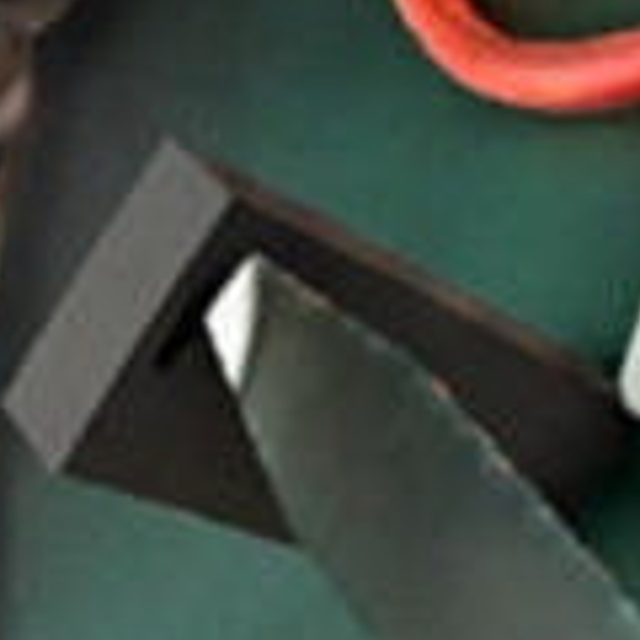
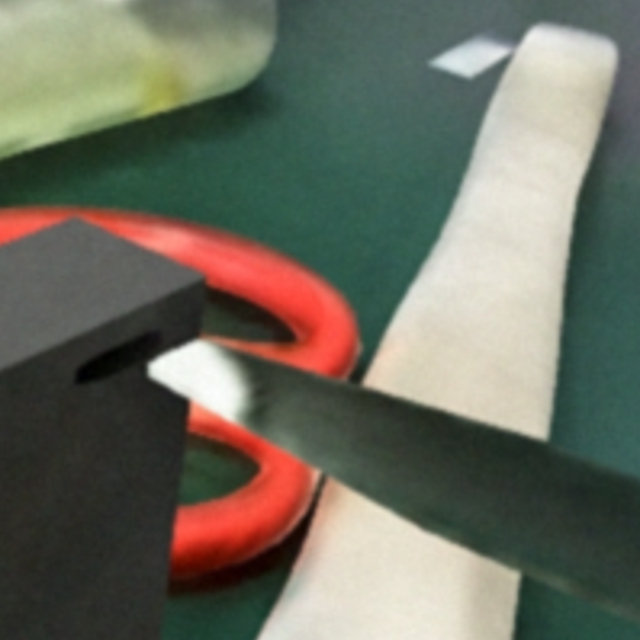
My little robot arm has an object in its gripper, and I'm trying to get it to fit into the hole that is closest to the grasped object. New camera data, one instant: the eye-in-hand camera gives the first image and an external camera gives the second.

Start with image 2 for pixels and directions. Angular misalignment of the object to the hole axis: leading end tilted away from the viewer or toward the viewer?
away
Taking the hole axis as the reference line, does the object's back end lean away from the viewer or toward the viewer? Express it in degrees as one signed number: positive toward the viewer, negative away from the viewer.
2
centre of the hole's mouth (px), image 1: (192, 318)
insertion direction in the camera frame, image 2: [-0.79, -0.40, 0.47]
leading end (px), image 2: (175, 356)
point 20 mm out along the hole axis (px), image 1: (273, 407)
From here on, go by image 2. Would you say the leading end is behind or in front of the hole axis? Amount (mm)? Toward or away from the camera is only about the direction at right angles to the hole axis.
4 mm behind
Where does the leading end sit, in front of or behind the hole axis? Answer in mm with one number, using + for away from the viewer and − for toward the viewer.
4
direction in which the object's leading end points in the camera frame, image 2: [-0.79, -0.35, 0.50]
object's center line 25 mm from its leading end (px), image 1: (331, 397)
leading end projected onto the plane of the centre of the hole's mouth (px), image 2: (153, 345)
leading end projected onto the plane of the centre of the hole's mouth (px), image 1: (223, 277)
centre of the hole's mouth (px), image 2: (119, 358)
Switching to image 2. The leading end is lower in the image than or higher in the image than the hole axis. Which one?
higher
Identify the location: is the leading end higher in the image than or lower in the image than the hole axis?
higher
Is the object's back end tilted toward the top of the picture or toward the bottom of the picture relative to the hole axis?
up
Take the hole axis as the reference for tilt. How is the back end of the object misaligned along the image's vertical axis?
Tilted up
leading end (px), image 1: (233, 288)
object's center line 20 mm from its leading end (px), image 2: (352, 430)
